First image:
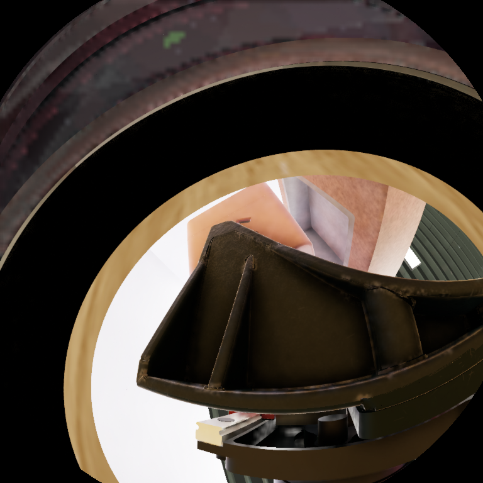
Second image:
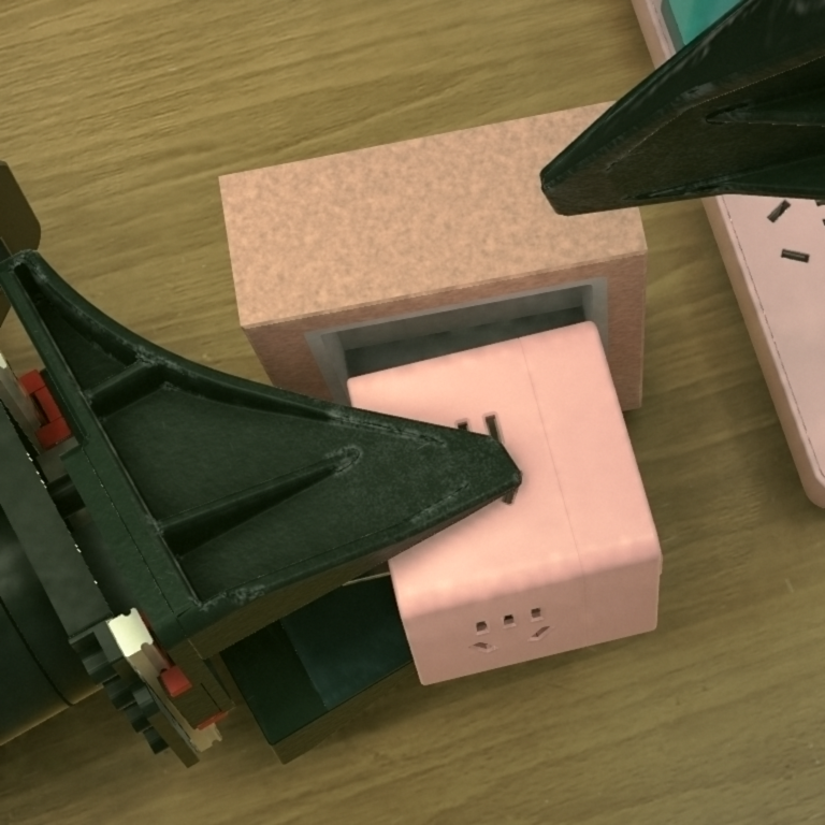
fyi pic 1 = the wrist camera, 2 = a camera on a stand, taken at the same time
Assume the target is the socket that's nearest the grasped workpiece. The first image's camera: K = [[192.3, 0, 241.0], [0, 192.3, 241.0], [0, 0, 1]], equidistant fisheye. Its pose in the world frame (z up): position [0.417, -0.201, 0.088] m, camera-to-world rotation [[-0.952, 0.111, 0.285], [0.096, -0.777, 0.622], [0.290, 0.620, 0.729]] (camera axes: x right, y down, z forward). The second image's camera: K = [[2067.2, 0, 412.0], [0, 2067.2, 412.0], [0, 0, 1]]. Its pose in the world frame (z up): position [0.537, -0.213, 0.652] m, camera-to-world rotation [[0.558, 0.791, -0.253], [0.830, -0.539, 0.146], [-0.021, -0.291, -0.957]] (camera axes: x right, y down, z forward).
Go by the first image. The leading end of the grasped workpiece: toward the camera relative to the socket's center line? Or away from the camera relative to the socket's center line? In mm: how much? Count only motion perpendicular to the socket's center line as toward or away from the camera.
Away, 0.6 mm

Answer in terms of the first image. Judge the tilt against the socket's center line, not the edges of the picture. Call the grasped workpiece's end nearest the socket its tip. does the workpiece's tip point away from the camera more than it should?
no

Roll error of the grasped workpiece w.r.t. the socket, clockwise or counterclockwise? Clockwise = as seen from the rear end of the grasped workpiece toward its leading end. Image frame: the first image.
Clockwise

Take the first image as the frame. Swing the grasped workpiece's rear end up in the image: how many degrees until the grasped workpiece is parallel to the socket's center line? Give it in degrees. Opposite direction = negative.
+2
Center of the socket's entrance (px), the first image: (312, 229)
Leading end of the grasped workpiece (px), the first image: (296, 236)
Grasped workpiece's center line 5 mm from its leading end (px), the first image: (289, 240)
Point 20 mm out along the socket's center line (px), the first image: (284, 243)
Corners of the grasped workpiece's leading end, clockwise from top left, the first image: (264, 179), (312, 240), (323, 293), (288, 234)
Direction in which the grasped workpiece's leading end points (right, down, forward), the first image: [0.87, -0.46, -0.14]
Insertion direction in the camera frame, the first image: [0.91, -0.42, 0.00]
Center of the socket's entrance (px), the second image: (465, 352)
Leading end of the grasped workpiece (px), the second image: (476, 395)
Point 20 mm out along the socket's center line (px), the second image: (479, 430)
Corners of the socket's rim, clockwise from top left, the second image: (319, 334), (592, 283), (595, 368), (354, 413)
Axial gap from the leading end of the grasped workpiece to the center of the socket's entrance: 11.3 mm
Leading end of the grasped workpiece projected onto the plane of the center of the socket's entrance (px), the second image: (468, 351)
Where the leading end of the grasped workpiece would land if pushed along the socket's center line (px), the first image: (311, 229)
